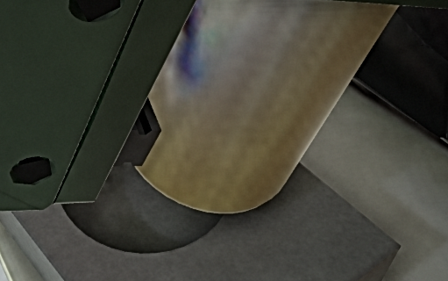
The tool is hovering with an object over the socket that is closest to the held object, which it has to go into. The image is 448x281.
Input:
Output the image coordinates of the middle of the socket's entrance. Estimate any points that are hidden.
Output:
(143, 176)

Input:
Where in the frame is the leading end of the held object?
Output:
(202, 145)

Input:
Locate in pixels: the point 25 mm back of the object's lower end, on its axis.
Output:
(228, 93)

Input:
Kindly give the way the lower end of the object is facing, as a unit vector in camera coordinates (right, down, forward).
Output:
[-0.18, 0.64, 0.74]

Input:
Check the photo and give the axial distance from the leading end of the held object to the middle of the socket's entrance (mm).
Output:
8

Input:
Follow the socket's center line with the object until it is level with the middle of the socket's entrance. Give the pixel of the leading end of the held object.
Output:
(201, 161)

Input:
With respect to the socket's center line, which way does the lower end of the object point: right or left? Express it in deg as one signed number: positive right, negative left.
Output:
-14

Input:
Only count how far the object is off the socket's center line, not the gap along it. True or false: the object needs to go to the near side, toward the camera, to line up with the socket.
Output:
True

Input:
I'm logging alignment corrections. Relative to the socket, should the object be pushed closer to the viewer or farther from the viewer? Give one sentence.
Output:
It should be pushed closer to the viewer.

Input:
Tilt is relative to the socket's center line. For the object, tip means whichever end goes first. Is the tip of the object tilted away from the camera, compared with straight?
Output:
No

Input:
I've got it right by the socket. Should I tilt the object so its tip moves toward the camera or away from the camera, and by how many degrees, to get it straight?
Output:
Tip away from the camera, 2°

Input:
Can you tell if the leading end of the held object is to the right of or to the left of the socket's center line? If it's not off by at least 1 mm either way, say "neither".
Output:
right

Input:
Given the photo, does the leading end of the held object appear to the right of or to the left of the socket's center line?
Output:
right
